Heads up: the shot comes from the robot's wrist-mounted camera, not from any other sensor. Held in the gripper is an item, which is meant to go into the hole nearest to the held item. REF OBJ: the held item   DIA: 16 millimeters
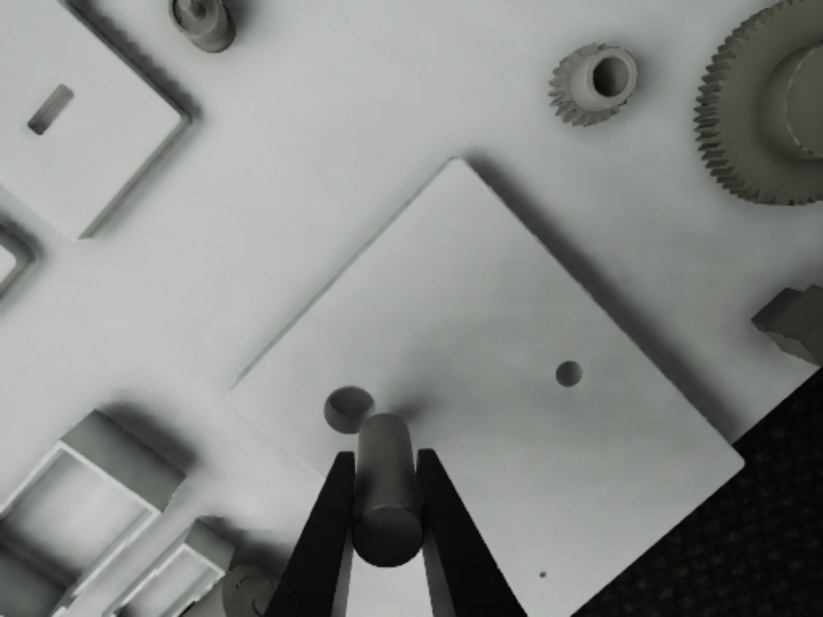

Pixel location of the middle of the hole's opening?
(350, 410)
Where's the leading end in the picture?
(384, 436)
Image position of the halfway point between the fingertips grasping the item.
(380, 460)
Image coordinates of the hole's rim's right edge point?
(376, 410)
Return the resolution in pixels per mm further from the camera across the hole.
2.8
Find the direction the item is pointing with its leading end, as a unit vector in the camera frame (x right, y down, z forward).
[-0.07, -0.21, 0.98]
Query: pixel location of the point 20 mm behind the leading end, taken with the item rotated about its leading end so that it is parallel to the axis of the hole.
(386, 471)
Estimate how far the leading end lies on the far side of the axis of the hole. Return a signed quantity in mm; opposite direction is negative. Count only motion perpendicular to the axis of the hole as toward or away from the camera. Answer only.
4.7
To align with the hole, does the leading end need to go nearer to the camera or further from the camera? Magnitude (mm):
4.7 mm nearer
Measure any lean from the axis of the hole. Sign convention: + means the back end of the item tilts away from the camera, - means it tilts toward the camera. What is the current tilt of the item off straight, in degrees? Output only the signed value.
-1.8
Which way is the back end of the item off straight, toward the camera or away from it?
Toward the camera, by 1.8°.
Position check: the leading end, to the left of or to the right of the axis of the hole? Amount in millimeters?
10.9 mm right
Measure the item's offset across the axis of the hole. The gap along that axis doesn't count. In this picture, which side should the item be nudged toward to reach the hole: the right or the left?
It should be nudged toward the left.
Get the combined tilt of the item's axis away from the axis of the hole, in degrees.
1.9
